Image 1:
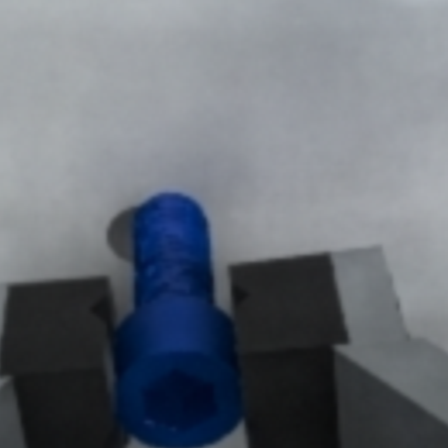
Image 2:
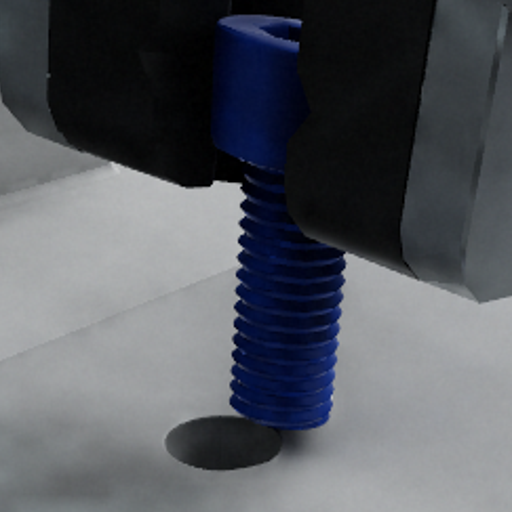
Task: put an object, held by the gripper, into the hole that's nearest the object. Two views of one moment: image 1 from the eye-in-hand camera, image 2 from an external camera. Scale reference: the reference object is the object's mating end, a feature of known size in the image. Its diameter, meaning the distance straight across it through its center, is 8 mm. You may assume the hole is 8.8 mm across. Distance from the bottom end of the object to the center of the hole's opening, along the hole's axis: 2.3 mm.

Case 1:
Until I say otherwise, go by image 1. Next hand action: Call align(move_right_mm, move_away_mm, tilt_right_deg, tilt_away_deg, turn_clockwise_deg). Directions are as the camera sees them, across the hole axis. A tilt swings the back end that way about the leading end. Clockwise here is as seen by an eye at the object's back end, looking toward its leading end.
align(-2.5, 3.9, -1, 7, 0)
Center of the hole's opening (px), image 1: [147, 236]
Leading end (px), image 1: [170, 223]
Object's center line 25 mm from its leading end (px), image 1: [178, 379]
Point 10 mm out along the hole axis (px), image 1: [148, 301]
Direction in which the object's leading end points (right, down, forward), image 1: [0.02, -0.55, 0.83]
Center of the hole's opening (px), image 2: [223, 441]
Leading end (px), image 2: [280, 410]
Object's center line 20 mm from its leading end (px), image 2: [300, 157]
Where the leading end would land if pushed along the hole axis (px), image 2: [281, 436]
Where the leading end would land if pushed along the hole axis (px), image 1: [169, 209]
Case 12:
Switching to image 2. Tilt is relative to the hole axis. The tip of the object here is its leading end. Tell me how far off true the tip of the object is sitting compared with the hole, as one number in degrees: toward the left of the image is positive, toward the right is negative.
5.2°
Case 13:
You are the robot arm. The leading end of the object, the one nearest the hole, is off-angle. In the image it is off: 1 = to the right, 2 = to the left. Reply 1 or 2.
2
